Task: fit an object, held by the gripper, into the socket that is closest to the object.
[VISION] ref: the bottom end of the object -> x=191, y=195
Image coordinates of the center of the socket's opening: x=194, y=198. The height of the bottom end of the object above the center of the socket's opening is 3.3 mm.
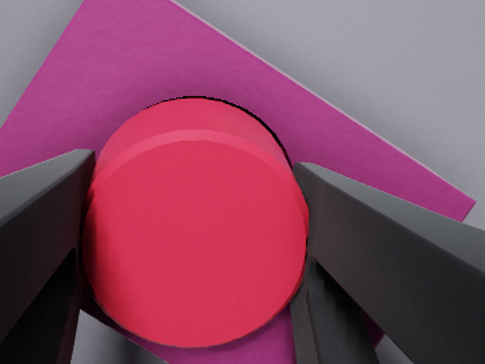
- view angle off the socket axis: 21°
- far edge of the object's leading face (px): x=198, y=286

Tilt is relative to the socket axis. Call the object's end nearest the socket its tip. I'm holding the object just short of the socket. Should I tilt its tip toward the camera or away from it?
Away from the camera.

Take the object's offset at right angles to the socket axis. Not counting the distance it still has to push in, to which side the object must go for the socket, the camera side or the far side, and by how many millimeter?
To the far side, 1.7 mm.

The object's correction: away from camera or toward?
Away from the camera.
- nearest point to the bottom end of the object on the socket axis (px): x=195, y=206
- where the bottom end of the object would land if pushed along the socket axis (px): x=191, y=187
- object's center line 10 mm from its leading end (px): x=193, y=230
